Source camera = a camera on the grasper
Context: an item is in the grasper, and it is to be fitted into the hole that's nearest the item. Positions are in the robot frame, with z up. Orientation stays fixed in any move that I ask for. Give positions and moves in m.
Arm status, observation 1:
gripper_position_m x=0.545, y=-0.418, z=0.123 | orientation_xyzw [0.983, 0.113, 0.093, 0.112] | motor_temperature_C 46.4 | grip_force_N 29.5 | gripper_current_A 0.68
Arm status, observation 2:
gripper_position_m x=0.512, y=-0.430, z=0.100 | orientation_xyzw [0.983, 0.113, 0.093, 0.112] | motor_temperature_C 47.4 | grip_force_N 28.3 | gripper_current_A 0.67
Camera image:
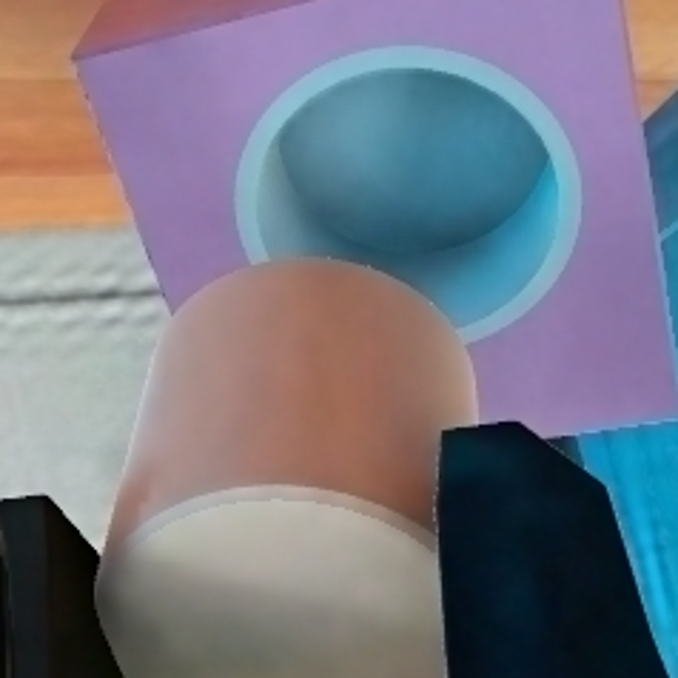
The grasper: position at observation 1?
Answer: x=0.545, y=-0.418, z=0.123
